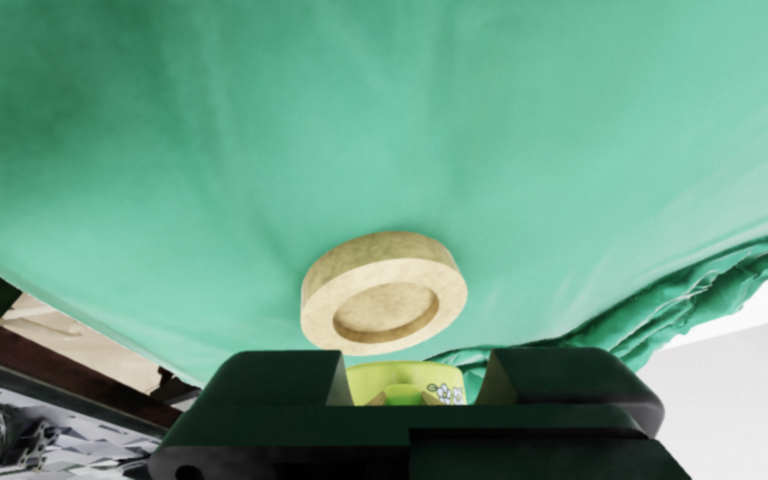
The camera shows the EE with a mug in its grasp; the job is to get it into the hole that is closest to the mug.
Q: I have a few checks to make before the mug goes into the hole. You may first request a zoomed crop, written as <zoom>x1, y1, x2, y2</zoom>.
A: <zoom>290, 220, 500, 430</zoom>
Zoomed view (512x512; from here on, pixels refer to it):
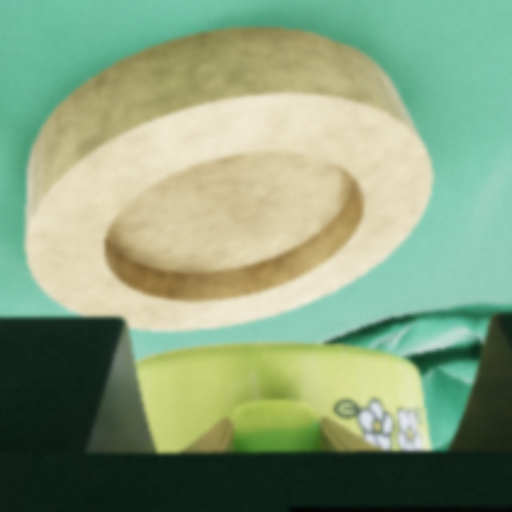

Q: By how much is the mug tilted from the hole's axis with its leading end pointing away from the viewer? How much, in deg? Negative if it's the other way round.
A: -11

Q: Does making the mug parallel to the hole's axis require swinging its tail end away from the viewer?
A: no

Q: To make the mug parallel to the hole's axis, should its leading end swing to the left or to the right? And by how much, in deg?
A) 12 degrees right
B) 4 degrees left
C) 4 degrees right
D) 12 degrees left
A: D

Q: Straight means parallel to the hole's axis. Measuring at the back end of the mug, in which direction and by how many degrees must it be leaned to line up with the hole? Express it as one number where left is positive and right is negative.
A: -12°

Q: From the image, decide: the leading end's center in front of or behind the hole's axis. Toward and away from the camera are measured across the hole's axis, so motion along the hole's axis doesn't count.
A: in front

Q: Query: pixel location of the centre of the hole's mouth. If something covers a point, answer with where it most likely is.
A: (237, 235)

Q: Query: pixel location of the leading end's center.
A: (269, 370)

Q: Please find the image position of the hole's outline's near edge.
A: (219, 157)

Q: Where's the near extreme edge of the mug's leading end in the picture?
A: (255, 340)

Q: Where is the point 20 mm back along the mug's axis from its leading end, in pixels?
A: (271, 450)

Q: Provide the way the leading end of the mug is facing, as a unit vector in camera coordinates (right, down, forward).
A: [0.00, -0.83, 0.56]

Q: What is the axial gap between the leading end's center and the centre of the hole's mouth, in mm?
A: 47.3 mm

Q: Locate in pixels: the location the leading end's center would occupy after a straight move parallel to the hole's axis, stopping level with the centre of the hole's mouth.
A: (236, 228)

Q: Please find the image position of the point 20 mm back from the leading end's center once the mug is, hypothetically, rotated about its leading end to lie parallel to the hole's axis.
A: (286, 445)
